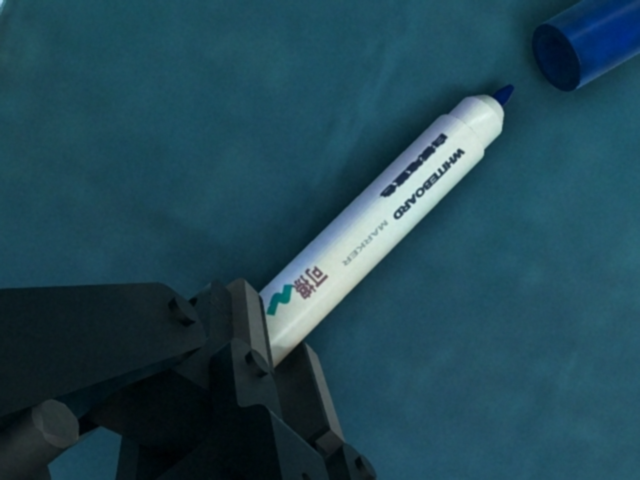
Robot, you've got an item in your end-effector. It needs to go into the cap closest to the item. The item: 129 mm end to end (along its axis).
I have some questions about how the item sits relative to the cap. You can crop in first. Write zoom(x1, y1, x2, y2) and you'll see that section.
zoom(420, 0, 610, 190)
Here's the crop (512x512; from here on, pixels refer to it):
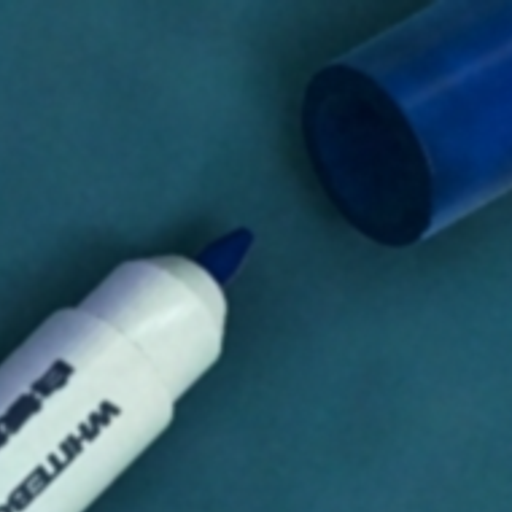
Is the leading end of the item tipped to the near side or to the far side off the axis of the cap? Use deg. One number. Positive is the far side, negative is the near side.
7
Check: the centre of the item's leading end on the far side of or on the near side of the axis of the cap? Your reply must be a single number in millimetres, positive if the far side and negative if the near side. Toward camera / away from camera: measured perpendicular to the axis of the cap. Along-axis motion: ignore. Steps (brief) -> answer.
Leading end at (246,234), cap at (362,159)
Gap along the axis ≈ 11.4 mm
Pushed straight in, it lands at (342,179)
Its miss has a component of 27.0 px to the far side
Scale that way ≈ 5.47 px/mm
Offset = 27.0 / 5.47 = 4.9 mm
=> 4.9
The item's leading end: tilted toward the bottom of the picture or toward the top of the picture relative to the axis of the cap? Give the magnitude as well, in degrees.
14° up
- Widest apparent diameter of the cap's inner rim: 143 px
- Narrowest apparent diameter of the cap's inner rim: 77 px
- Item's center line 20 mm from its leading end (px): (111,368)
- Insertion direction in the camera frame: [0.87, -0.50, 0.05]
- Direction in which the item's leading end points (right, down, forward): [0.71, -0.69, 0.15]
